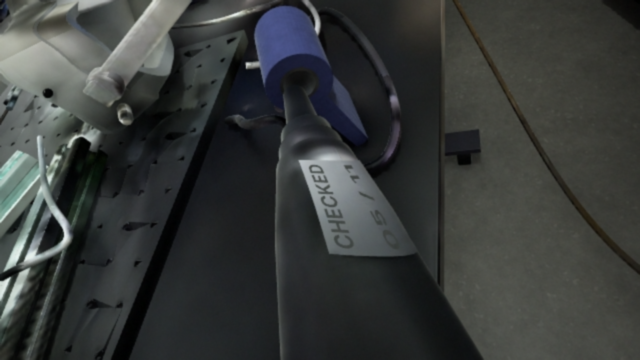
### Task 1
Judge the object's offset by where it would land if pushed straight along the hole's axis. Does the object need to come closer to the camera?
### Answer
No.

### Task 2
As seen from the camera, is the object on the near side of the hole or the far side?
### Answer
near

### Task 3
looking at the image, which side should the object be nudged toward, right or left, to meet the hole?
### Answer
right

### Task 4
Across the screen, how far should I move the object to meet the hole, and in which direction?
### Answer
4 mm to the right

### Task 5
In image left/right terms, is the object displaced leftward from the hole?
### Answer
Yes

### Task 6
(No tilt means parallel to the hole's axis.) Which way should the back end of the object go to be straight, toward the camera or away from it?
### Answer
Away from the camera, by 4°.
